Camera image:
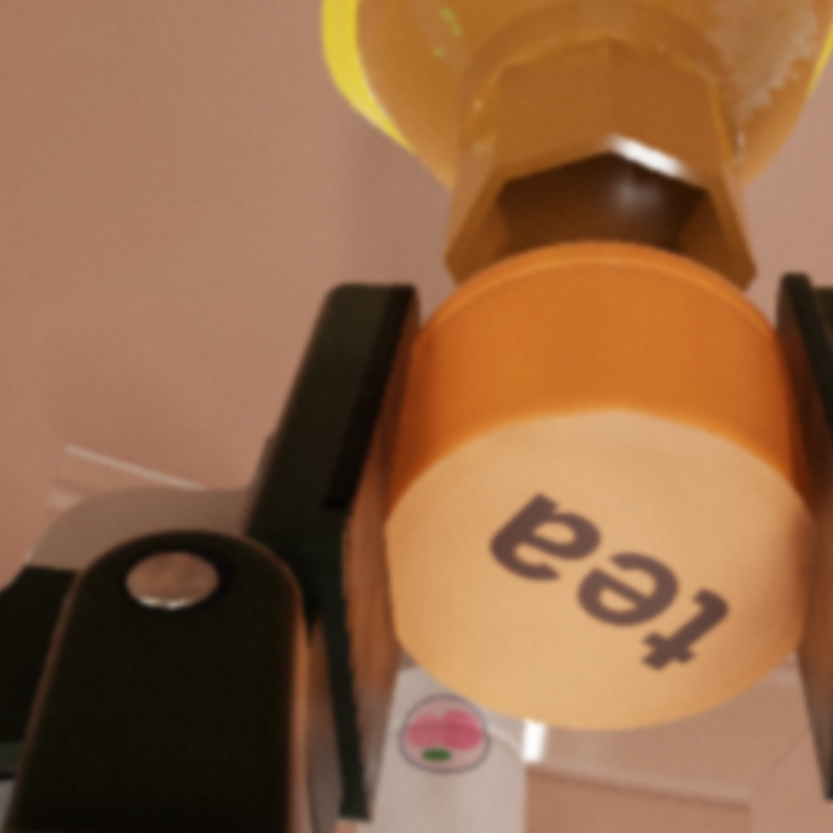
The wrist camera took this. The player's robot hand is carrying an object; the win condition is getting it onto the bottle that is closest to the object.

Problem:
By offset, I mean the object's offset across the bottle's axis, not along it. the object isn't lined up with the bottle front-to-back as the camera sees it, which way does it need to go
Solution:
forward, toward the camera
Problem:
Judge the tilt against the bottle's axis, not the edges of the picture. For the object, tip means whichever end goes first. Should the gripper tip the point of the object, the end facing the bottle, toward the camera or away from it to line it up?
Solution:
Toward the camera
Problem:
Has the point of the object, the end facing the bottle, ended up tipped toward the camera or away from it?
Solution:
Away from it
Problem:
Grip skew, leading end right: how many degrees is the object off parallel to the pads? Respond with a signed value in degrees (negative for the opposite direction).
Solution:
0
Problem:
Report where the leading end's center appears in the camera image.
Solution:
(597, 405)
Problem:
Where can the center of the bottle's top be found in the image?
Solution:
(601, 268)
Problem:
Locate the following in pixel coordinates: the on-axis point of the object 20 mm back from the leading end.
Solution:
(600, 582)
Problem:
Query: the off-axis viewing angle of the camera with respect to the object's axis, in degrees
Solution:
37 degrees
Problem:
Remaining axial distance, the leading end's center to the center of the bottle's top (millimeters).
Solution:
10.3 mm
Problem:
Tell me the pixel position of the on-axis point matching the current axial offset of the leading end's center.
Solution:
(603, 349)
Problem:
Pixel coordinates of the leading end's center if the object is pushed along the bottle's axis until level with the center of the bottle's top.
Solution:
(595, 323)
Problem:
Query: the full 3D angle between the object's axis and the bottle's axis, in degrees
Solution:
5 degrees
